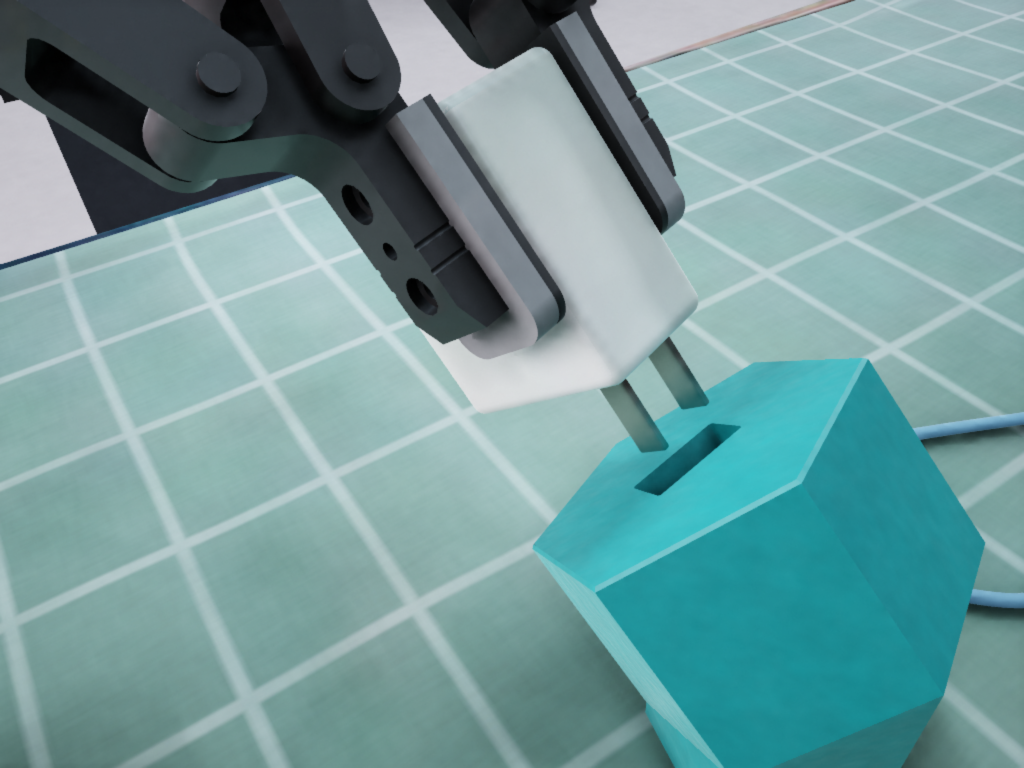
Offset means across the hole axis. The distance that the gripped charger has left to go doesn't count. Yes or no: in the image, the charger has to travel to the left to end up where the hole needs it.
Yes
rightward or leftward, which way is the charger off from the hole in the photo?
rightward
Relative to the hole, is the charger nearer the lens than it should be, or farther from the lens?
Farther
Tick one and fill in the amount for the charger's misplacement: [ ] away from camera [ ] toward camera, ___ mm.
Away from camera, 1.1 mm
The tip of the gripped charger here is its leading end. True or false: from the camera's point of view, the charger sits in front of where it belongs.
False
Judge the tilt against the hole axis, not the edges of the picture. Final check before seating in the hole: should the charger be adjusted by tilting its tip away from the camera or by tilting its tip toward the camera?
It should be adjusted by tilting its tip 3° toward the camera.
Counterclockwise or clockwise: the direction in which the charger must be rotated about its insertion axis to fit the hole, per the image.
clockwise
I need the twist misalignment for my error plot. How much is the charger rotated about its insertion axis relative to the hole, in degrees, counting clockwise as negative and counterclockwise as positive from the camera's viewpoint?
19°
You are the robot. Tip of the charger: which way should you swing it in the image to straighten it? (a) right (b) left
a
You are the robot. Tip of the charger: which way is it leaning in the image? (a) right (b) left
b
